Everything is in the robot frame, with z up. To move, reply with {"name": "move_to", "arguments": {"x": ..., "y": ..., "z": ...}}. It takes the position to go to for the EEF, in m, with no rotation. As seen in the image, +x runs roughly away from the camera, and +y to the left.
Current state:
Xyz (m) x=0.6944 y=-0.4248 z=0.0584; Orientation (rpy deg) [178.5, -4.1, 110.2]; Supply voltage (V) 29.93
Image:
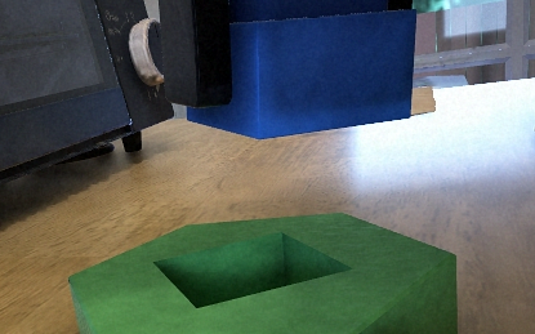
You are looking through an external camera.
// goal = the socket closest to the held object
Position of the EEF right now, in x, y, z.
x=0.6944 y=-0.4248 z=0.0584
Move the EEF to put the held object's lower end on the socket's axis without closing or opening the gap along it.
{"name": "move_to", "arguments": {"x": 0.6946, "y": -0.4122, "z": 0.0584}}
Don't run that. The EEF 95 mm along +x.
{"name": "move_to", "arguments": {"x": 0.7894, "y": -0.4248, "z": 0.0584}}
